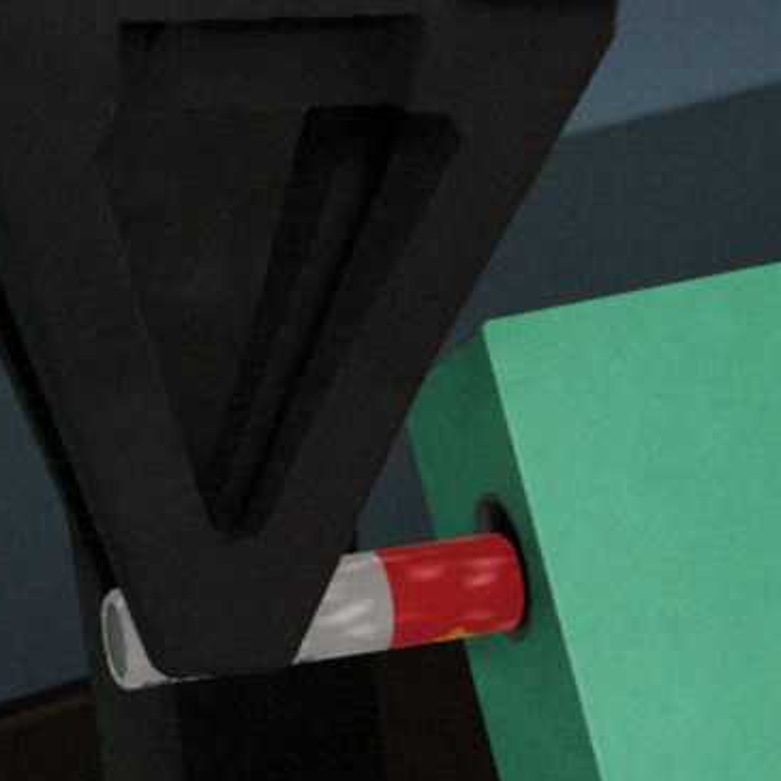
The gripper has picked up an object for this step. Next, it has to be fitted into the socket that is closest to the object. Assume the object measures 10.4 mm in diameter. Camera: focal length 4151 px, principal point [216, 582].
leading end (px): [516, 579]
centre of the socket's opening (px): [502, 567]
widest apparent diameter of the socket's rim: 138 px
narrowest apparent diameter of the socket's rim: 45 px
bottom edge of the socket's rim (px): [517, 635]
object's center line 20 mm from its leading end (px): [336, 606]
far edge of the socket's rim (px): [481, 572]
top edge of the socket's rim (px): [488, 499]
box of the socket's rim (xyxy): [476, 499, 529, 635]
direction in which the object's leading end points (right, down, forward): [0.96, -0.14, 0.26]
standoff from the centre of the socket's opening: 0.5 mm
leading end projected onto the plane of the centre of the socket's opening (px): [521, 578]

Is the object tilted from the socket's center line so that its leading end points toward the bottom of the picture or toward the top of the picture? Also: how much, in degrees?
3° down

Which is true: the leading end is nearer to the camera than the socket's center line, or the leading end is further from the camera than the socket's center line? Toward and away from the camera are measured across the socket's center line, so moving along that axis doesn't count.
nearer

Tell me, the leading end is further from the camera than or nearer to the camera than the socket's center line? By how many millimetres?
5.2 mm nearer
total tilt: 3°
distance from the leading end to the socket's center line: 5.4 mm
